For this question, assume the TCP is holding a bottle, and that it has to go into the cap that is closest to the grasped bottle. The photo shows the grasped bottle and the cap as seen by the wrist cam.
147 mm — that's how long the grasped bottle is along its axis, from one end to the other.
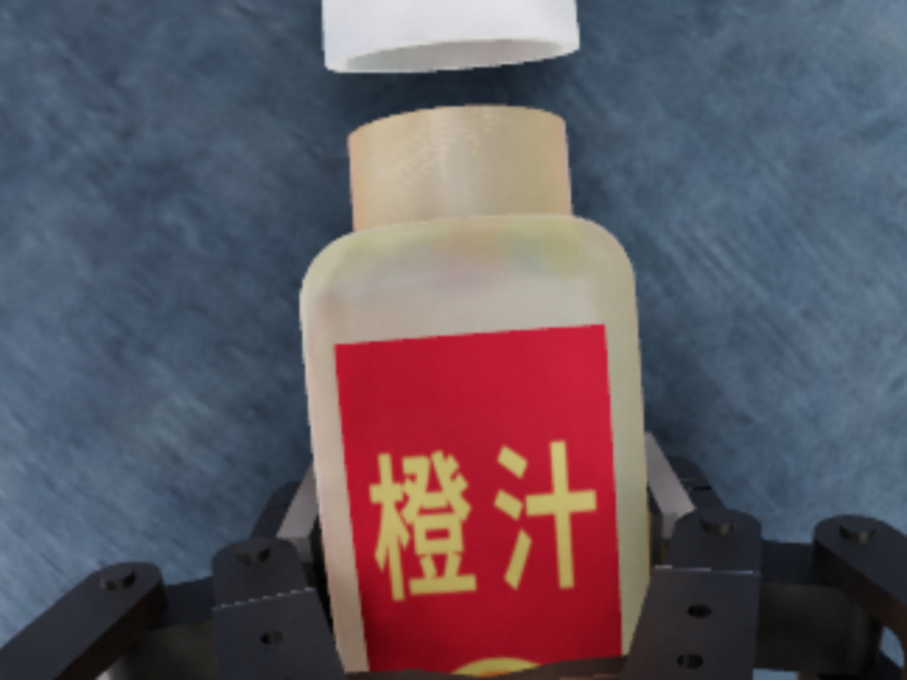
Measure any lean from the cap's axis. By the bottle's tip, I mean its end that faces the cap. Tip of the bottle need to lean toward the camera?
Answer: Yes
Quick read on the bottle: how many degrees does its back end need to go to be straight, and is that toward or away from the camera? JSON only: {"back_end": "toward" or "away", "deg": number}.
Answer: {"back_end": "away", "deg": 11}
